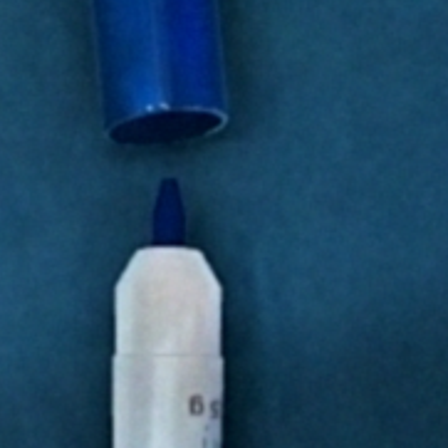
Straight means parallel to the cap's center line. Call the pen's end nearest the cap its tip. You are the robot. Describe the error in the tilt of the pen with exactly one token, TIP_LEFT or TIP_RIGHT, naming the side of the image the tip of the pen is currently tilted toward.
TIP_RIGHT
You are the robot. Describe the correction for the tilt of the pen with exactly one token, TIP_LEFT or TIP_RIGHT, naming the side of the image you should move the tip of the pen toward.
TIP_LEFT
